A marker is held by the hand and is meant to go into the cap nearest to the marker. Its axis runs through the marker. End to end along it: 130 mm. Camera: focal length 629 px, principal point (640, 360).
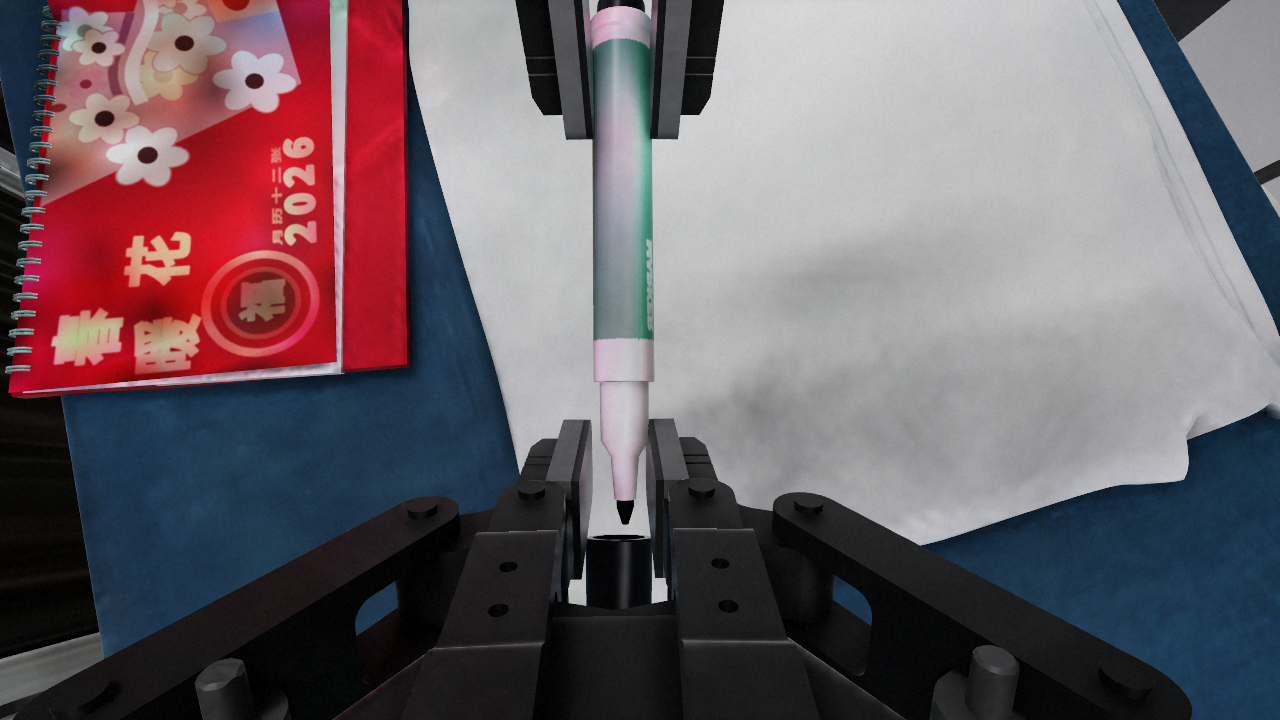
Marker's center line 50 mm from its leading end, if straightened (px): (625, 321)
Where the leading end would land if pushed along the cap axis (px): (625, 536)
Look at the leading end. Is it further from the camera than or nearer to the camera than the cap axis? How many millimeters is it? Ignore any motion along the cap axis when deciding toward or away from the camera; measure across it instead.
Can't tell exactly from this view: probably between 4.0 mm nearer and 7.0 mm further. A closer look or another angle would help.
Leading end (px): (625, 524)
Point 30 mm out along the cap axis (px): (619, 411)
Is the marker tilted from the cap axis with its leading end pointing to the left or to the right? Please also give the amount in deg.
0°
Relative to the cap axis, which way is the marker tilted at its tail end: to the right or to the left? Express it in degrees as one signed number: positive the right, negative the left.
0
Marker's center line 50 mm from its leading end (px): (623, 316)
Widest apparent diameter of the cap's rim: 52 px
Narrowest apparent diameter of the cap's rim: 5 px
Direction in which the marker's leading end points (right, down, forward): [0.01, 1.00, -0.06]
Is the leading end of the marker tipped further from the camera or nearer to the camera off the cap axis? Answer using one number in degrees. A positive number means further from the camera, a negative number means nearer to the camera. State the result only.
7
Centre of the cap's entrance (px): (619, 537)
